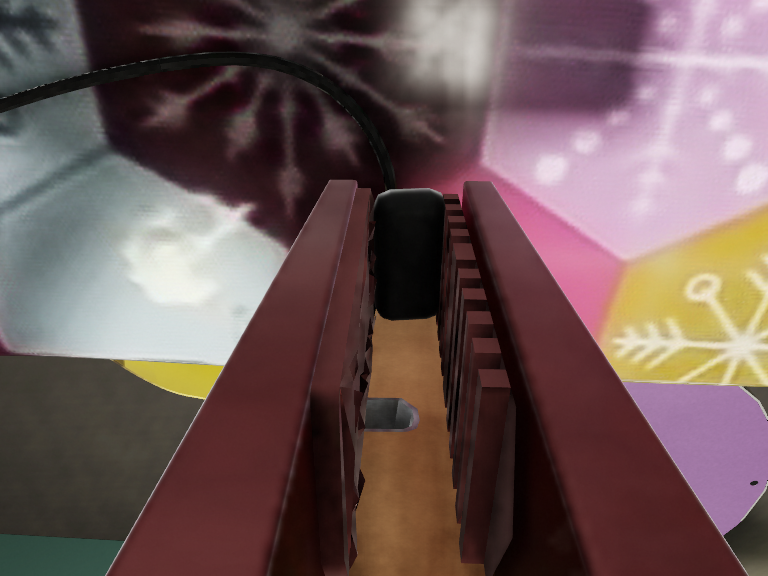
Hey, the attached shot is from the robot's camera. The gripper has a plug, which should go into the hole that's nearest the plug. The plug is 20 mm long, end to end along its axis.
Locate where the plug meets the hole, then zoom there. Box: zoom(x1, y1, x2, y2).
zoom(120, 100, 520, 500)
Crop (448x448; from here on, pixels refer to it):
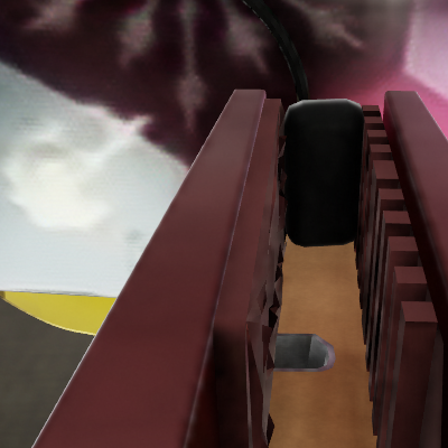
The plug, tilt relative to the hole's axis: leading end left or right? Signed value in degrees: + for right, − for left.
6
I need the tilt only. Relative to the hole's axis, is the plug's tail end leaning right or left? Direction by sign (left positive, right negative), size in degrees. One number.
6
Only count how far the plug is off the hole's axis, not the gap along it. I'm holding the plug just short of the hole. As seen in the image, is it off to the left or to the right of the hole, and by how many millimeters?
To the right, 1.7 mm
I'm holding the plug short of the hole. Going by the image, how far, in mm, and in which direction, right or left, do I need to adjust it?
1.7 mm, left
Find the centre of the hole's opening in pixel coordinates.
[293, 351]
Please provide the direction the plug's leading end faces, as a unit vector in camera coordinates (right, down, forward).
[0.00, 0.85, 0.52]
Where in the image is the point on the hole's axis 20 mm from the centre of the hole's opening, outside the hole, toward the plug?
[308, 245]
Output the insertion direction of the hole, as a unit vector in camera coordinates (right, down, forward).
[-0.10, 0.85, 0.52]
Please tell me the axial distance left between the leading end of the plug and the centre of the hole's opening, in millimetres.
20.9 mm
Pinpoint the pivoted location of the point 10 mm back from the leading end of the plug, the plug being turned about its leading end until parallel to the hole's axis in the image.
[331, 175]
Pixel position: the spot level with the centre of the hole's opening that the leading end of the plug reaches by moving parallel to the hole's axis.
[304, 352]
